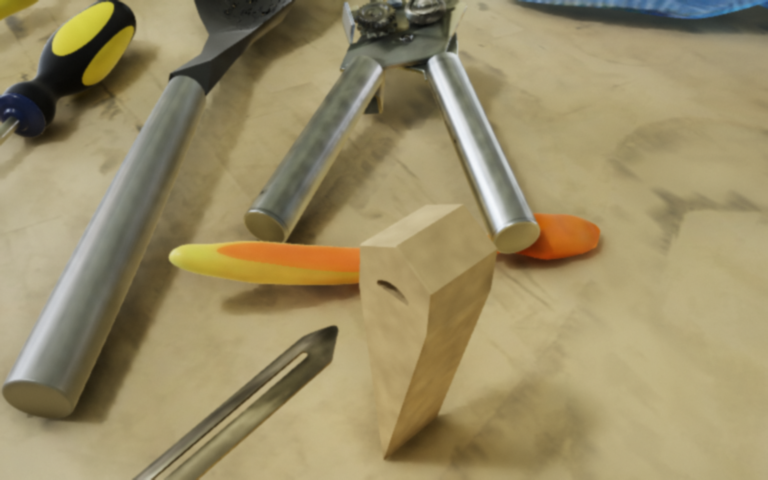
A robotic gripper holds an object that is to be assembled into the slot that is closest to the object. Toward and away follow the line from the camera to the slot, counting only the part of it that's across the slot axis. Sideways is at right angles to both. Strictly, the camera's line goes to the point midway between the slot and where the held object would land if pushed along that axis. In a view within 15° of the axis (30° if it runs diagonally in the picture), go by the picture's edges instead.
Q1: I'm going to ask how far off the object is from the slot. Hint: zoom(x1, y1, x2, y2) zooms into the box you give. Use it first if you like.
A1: zoom(210, 200, 450, 440)
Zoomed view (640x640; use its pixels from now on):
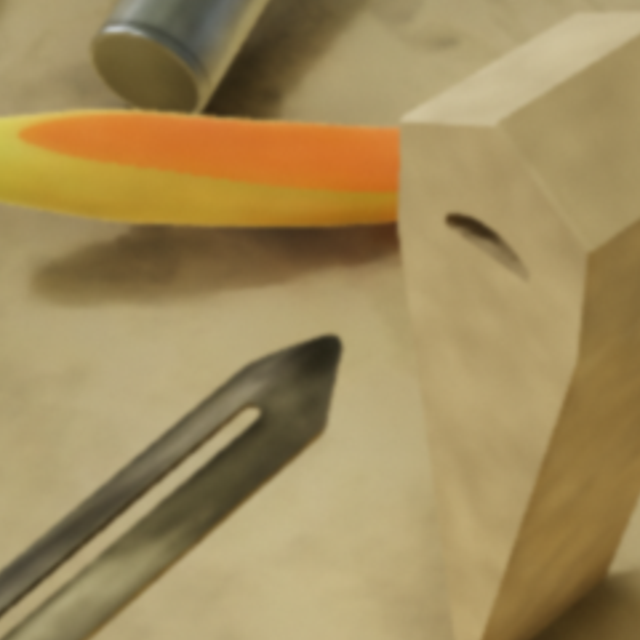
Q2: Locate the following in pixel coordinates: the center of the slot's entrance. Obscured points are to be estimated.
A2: (487, 240)
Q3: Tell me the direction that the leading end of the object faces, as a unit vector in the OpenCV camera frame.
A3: [0.69, -0.59, 0.41]
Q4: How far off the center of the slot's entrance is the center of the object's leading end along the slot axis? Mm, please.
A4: 17.5 mm
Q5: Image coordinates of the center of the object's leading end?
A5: (339, 338)
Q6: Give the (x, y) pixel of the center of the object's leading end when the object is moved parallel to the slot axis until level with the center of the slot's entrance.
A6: (485, 241)
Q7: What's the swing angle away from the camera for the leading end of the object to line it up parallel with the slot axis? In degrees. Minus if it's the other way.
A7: 10
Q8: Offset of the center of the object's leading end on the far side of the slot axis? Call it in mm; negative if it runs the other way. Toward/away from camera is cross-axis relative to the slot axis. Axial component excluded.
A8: 0.4
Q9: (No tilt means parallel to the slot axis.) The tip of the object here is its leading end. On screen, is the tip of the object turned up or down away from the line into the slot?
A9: up
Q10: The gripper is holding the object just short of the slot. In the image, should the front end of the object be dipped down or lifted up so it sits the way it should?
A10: down
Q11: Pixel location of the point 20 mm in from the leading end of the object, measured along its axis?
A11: (160, 497)
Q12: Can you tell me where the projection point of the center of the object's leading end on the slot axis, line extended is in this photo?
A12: (340, 337)
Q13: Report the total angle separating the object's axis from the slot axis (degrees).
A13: 12°
